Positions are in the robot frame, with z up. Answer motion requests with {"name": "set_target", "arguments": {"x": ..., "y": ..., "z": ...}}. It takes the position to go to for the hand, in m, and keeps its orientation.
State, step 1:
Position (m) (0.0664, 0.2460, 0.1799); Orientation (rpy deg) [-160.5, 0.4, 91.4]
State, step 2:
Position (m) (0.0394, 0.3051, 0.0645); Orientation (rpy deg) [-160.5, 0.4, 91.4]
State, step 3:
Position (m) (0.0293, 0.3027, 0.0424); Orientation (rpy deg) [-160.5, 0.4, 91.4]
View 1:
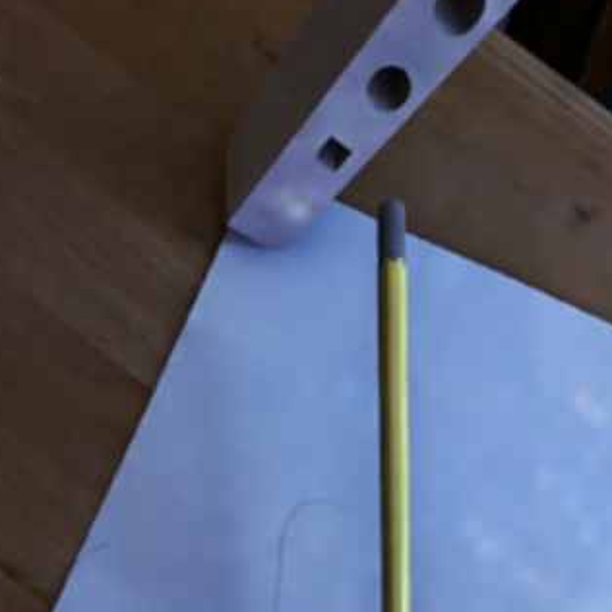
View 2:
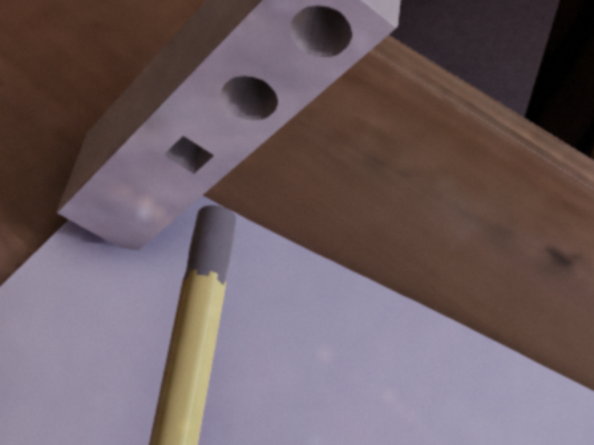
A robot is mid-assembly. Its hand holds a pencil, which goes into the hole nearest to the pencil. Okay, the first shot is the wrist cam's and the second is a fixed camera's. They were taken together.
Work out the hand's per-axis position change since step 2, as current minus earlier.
(-0.0101, -0.0024, -0.0221)
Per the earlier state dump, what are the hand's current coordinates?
(0.0293, 0.3027, 0.0424)
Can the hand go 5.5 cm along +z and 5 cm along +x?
{"name": "set_target", "arguments": {"x": 0.0793, "y": 0.3027, "z": 0.0974}}
